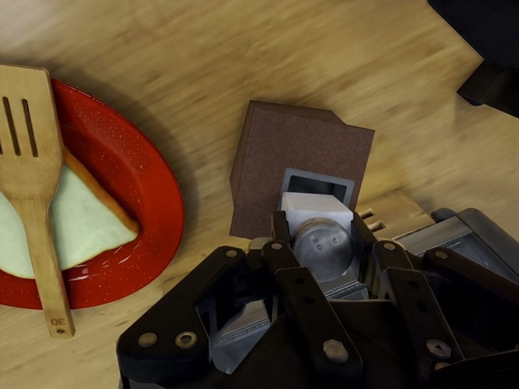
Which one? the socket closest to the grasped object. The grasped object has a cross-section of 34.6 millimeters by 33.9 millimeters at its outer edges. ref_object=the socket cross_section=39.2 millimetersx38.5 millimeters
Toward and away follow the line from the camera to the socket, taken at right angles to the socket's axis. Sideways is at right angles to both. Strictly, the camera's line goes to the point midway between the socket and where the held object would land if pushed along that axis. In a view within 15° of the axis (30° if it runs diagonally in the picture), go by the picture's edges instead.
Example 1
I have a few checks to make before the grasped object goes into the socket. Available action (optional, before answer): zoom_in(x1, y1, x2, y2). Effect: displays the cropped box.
zoom_in(220, 130, 380, 290)
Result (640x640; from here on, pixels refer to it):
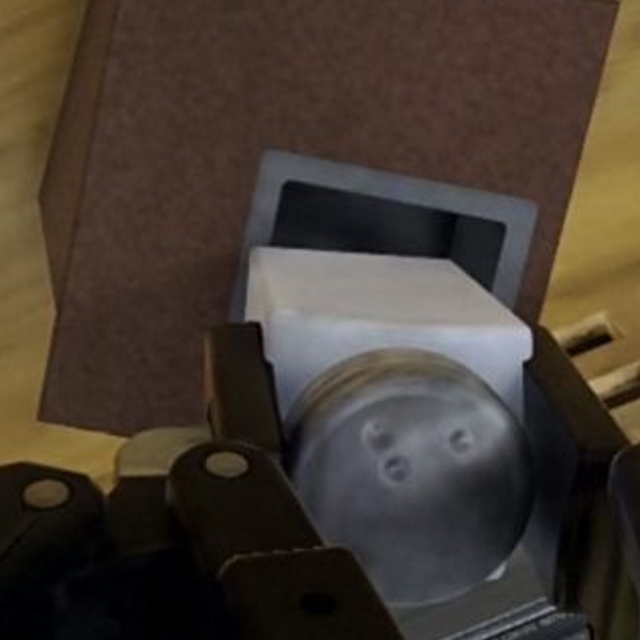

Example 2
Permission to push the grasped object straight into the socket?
No. Turn the grasped object 7.3° clockwise, as seen from its tail end. Move the grasped object 7.4 mm right and 3.1 mm closer to the camera. Then push it straight in.

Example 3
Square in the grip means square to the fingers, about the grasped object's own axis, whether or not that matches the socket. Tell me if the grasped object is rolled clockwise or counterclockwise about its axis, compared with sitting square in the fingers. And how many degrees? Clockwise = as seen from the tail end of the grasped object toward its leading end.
clockwise, 2.4°

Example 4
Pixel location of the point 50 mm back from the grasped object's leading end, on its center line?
(387, 446)

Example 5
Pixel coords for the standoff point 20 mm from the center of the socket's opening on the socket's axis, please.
(389, 340)

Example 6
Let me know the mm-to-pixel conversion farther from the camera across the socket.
5.7

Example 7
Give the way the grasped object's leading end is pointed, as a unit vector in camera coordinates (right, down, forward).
[0.03, -0.17, 0.98]

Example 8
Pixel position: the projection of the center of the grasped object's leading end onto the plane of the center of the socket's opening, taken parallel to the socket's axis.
(341, 349)
